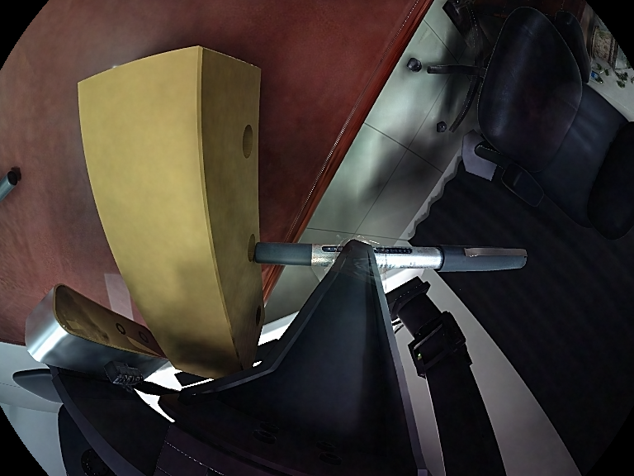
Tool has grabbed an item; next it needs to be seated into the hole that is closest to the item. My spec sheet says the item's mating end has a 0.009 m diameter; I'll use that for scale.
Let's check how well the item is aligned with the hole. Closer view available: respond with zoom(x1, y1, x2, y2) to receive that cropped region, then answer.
zoom(220, 210, 320, 310)
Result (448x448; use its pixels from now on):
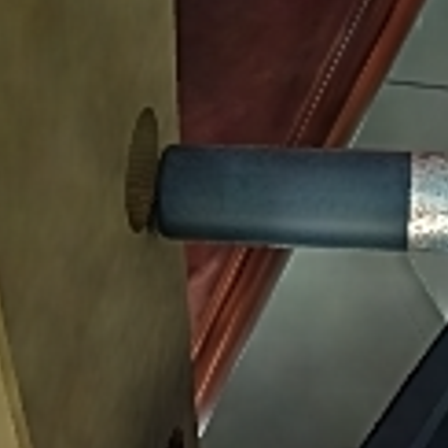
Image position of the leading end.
[162, 191]
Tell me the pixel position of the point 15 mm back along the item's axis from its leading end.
[327, 198]
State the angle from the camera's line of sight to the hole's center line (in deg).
75.6
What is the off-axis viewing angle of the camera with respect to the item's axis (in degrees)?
78.4
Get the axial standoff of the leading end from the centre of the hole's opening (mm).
1.1
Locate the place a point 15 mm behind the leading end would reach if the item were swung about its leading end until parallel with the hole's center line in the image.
[326, 208]
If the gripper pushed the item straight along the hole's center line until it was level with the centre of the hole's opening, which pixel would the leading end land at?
[150, 189]
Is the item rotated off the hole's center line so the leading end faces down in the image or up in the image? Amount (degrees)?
3.3° down
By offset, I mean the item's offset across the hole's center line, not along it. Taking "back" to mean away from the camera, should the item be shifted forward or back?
forward
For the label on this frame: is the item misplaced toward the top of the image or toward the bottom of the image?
Bottom
